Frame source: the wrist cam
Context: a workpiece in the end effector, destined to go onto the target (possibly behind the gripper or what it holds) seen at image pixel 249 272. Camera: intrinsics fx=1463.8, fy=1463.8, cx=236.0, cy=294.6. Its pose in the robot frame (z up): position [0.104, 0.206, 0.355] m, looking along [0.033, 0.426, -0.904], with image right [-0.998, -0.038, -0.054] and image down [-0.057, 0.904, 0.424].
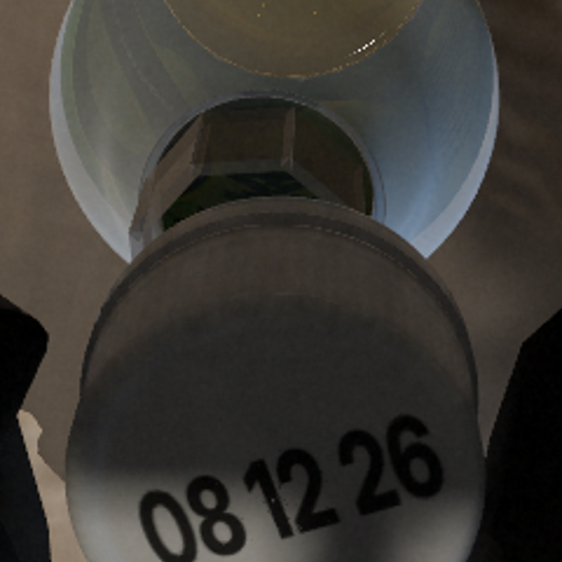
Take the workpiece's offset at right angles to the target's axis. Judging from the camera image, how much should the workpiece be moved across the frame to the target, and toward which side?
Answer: 3.7 mm toward the left
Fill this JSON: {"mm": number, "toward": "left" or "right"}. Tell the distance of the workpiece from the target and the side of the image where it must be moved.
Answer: {"mm": 3.7, "toward": "left"}
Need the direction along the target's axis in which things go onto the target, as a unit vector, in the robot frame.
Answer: [0.00, 0.00, -1.00]
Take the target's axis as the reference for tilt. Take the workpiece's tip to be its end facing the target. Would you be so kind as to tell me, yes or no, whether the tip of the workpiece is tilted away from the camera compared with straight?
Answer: Yes
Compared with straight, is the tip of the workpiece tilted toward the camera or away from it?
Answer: The tip is tilted 3° away from the camera.
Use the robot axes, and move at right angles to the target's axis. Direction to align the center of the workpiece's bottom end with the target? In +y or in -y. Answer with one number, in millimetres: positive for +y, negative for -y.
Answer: 5.6
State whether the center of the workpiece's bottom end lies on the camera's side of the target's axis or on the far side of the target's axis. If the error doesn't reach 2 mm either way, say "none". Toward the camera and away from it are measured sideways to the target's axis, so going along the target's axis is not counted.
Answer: Camera's side
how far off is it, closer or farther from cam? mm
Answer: closer, 5.7 mm
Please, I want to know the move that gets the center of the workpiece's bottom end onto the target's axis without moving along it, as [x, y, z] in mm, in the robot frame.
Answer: [3.9, 5.6, 0.0]
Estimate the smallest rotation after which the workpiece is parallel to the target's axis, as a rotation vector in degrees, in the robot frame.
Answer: [-3, 0, 0]
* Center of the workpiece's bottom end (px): (280, 374)
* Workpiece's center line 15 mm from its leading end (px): (275, 458)
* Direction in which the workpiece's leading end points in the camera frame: [0.05, -0.37, 0.93]
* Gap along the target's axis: 32.8 mm
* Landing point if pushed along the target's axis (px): (288, 225)
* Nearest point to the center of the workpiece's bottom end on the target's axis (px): (231, 429)
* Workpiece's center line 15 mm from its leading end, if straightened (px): (274, 469)
